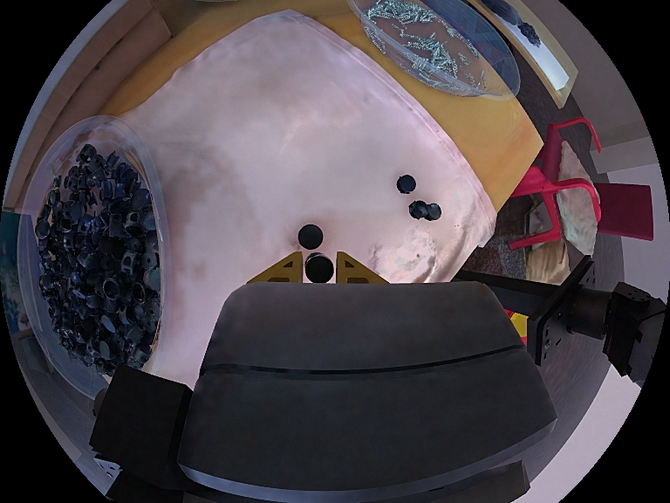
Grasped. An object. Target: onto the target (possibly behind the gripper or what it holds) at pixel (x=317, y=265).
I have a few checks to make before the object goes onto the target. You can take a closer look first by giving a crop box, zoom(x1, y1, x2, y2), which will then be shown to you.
zoom(270, 200, 370, 300)
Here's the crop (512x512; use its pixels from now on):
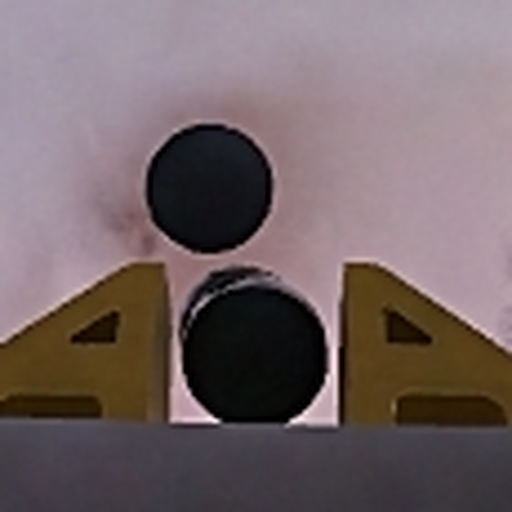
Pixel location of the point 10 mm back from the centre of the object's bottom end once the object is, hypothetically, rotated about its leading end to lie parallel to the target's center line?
(261, 350)
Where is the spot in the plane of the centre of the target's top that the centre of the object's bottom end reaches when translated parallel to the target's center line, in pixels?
(247, 335)
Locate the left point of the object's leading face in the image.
(184, 341)
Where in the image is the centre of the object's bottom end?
(253, 341)
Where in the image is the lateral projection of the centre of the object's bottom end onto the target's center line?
(250, 340)
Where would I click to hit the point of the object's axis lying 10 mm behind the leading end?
(255, 359)
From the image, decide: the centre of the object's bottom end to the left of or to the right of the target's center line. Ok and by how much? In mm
0.3 mm right
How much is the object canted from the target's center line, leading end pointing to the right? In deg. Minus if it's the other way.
4
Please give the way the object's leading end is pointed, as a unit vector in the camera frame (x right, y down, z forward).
[-0.08, -0.13, 0.99]
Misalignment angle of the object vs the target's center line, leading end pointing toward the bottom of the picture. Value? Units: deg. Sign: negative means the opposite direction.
-6
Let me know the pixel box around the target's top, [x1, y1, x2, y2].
[180, 268, 309, 397]
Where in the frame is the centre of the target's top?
(245, 333)
